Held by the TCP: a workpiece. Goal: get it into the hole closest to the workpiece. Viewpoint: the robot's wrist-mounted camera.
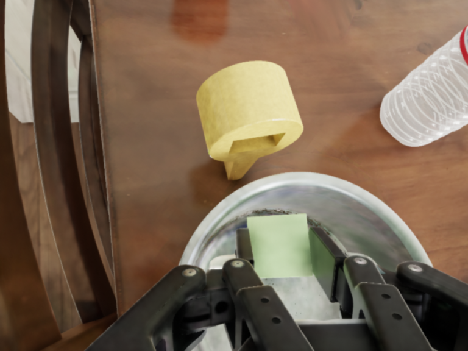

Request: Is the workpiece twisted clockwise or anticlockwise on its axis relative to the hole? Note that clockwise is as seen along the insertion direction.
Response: anticlockwise

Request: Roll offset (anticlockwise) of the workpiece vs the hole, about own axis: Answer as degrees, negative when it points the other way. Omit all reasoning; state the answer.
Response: 19.1

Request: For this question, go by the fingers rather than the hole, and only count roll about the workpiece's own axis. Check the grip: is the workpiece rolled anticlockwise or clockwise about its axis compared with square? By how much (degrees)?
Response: 11.7° anticlockwise

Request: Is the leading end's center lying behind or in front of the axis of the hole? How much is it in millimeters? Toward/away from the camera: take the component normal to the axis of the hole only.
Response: 3 mm in front

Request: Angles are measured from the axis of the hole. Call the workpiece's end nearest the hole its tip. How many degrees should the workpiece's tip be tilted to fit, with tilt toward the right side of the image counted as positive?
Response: -10.8°

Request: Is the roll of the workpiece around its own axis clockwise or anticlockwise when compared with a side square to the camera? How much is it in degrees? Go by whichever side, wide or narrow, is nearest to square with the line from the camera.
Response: 0.9° anticlockwise
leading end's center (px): (276, 217)
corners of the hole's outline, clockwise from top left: (233, 140), (286, 132), (275, 146), (228, 154)
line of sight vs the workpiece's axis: 82.7°
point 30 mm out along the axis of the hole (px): (269, 190)
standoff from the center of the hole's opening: 47 mm
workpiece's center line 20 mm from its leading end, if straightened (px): (286, 253)
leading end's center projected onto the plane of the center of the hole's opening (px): (255, 142)
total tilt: 10.9°
